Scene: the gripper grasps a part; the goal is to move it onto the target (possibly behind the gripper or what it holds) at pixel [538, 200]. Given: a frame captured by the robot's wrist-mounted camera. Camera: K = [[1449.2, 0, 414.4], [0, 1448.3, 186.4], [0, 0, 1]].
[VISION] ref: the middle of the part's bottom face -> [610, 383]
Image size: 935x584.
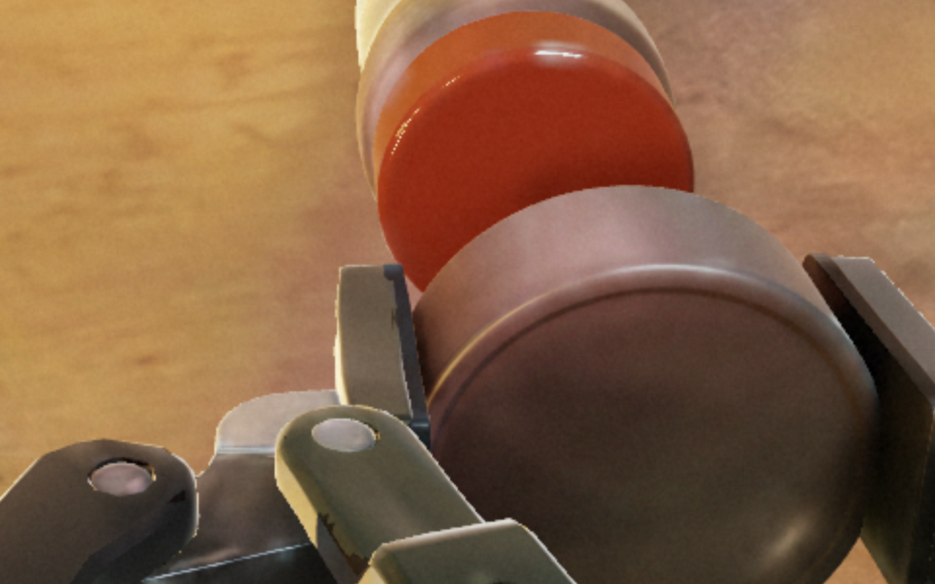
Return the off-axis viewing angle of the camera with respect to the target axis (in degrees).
31
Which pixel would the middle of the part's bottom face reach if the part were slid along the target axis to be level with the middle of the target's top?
[571, 254]
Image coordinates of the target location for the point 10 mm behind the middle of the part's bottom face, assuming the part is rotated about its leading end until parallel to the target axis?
[627, 439]
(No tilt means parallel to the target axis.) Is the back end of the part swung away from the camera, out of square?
No
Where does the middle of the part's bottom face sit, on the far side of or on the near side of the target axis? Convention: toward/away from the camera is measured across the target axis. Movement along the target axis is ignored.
far side
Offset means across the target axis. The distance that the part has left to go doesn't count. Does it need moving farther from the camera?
No.
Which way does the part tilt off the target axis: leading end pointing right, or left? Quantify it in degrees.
2° left
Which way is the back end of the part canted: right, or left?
It's canted right.
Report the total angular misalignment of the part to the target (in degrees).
4
